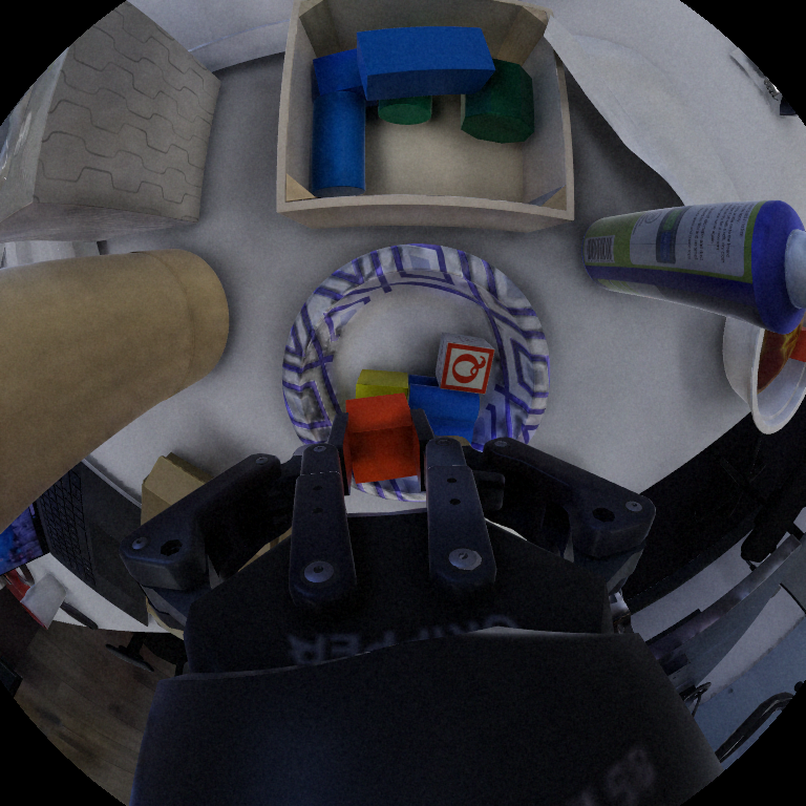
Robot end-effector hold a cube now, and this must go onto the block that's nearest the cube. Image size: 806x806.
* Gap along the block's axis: 0.0197 m
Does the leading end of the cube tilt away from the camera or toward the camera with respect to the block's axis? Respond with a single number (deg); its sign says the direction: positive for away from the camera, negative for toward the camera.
-6
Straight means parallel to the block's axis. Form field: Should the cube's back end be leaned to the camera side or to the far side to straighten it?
The back end should be leaned 6° to the camera side.
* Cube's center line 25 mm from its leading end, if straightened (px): (374, 445)
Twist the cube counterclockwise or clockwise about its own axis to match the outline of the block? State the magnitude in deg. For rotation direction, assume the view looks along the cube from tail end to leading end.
Clockwise, 8°
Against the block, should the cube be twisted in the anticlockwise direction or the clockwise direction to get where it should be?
clockwise
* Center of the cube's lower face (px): (377, 420)
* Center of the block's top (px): (380, 410)
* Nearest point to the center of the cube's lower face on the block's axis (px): (378, 425)
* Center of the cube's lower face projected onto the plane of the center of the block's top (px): (379, 405)
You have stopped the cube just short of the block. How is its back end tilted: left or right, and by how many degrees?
Right, 10°
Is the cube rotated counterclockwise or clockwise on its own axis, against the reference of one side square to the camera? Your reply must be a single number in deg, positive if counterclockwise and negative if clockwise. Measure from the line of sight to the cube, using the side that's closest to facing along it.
-3
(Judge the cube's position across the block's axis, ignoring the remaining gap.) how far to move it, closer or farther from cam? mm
farther, 2.7 mm
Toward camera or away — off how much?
2.7 mm toward the camera.
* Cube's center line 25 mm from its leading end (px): (382, 451)
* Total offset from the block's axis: 0.0028 m
